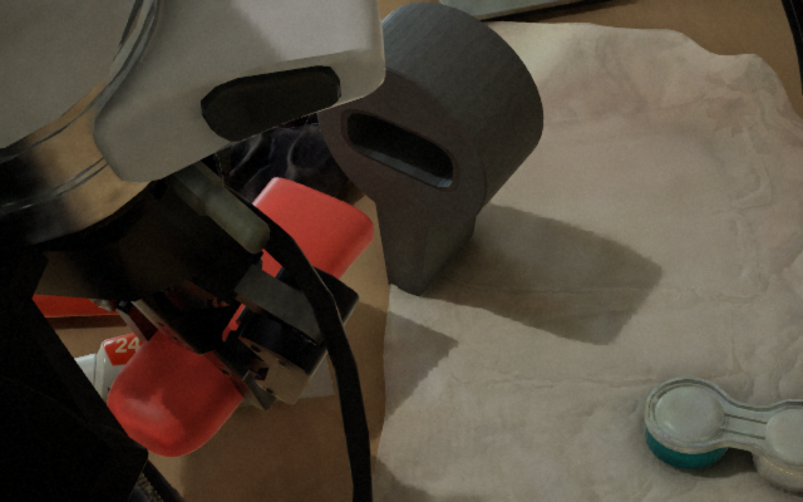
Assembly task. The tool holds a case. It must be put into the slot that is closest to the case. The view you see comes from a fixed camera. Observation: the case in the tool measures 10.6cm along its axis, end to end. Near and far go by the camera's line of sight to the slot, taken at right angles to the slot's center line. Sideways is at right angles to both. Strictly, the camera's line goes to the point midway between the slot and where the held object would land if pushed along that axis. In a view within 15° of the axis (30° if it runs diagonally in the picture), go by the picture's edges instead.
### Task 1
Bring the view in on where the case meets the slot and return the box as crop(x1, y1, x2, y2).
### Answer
crop(60, 0, 560, 500)
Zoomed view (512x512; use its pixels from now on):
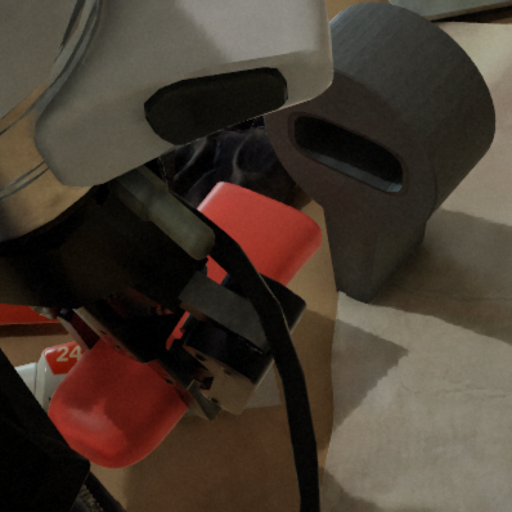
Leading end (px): (269,212)
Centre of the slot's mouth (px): (347,152)
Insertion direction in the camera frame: [0.55, -0.62, 0.56]
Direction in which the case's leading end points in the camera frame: [0.53, -0.69, 0.50]
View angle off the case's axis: 60°
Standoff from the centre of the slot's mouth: 20 mm
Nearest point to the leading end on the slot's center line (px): (312,189)
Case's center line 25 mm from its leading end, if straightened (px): (225,259)
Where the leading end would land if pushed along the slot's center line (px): (303,176)

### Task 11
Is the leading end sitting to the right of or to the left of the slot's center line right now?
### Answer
Left

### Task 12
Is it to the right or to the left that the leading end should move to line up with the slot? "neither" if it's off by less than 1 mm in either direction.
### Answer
Right

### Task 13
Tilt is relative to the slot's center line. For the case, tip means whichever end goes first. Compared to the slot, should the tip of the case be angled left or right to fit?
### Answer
Right.

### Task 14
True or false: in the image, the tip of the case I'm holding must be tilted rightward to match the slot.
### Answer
True

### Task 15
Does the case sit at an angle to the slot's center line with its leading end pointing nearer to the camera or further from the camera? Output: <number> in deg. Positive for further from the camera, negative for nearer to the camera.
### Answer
-4

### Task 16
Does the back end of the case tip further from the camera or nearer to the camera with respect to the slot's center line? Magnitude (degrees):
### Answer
4° further

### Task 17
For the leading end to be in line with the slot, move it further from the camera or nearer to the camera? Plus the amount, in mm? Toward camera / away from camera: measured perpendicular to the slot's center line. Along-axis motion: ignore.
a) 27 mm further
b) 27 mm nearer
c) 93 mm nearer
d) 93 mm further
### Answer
b
